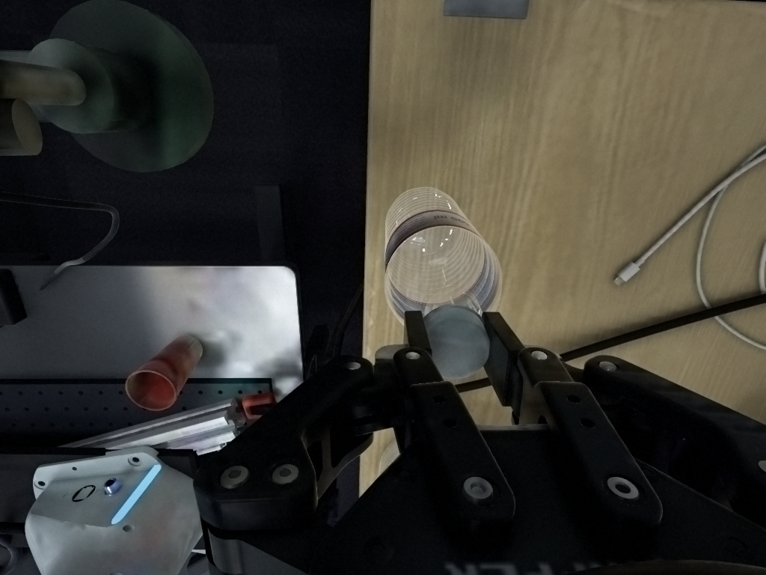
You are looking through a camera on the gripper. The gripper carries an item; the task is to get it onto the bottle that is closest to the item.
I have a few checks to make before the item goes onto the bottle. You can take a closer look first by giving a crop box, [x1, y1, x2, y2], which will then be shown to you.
[400, 290, 530, 420]
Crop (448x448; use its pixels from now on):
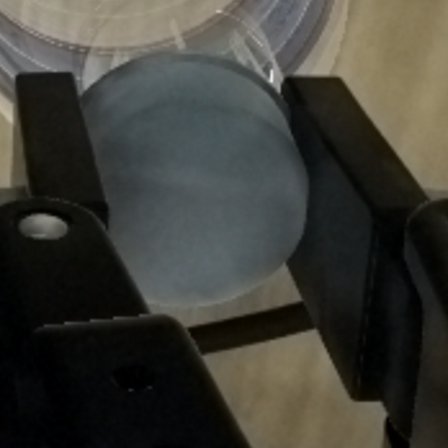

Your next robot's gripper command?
Shift the item 3.4 mm to the right and 2.2 mm further from the camera. Then guide it straight on.
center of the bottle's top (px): (193, 123)
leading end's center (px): (175, 158)
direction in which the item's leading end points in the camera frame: [0.00, -0.39, 0.92]

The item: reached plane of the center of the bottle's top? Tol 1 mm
no
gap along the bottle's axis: 10.5 mm
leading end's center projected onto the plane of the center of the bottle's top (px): (163, 117)
